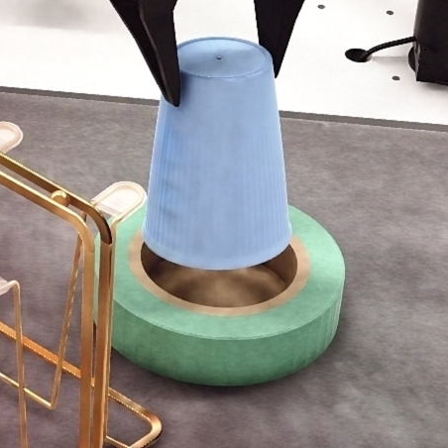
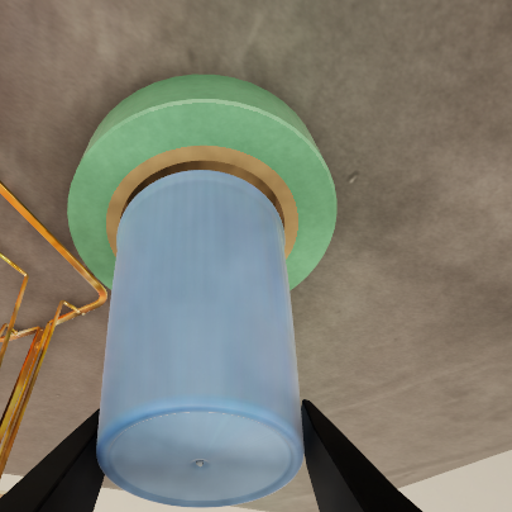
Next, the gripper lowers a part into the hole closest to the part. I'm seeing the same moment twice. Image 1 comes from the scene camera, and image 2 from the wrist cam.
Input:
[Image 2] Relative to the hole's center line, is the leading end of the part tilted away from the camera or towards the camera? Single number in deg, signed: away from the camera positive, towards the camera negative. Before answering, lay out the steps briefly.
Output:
If it were straight, the part would be seen about 41° from end-on
It's seen about 33° from end-on
Its tail end leans 41 - 33 = 8° towards the camera, so its leading end points away from the camera
Answer: 8
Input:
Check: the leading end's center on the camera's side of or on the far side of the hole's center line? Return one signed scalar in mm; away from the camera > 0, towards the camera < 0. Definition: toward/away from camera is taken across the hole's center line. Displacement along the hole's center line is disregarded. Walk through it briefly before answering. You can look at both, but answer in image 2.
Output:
Image 2: leading end at [200, 249], hole at [202, 236]
Image 1: leading end at [216, 232], hole at [219, 258]
Let g be the gap along the axis, d the offset away from image 2's camera, and s the offset to the right in image 2
s ≈ -0.9 mm
In image 2 it looks 6.8 mm out along the axis: 0.62 g + 0.78 d = 6.8
In image 1 it looks 14.6 mm out along the axis: 0.8 g - 0.52 d + 0.3 s = 14.6
Solving: g = 16.0 mm, d = -4.0 mm
Answer: -4.0
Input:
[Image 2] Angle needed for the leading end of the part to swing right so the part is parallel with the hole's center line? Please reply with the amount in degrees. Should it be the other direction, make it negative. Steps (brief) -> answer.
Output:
Leading end at [200, 249]
50 mm back along its center line: [200, 319]
If it were straight, that would be at [201, 330]
The difference has a component of 1.2 px left
At about 2.49 px/mm, that's 1.2 / 2.49 = 0.5 mm
Its tail end leans asin(0.5 / 50) = 1° that way, so its leading end points right
Answer: -1
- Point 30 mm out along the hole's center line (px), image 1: [223, 215]
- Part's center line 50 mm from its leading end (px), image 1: [218, 152]
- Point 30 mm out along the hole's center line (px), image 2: [202, 275]
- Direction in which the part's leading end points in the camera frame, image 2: [0.01, -0.60, 0.80]
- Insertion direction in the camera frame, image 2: [-0.01, -0.70, 0.72]
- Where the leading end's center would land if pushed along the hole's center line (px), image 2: [200, 230]
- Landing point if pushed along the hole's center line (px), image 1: [214, 255]
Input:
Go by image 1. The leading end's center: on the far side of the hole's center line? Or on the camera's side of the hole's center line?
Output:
Far side
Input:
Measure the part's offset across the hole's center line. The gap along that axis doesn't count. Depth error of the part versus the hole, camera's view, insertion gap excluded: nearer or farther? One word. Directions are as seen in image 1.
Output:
farther
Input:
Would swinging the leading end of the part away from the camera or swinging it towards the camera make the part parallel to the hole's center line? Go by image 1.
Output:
Away
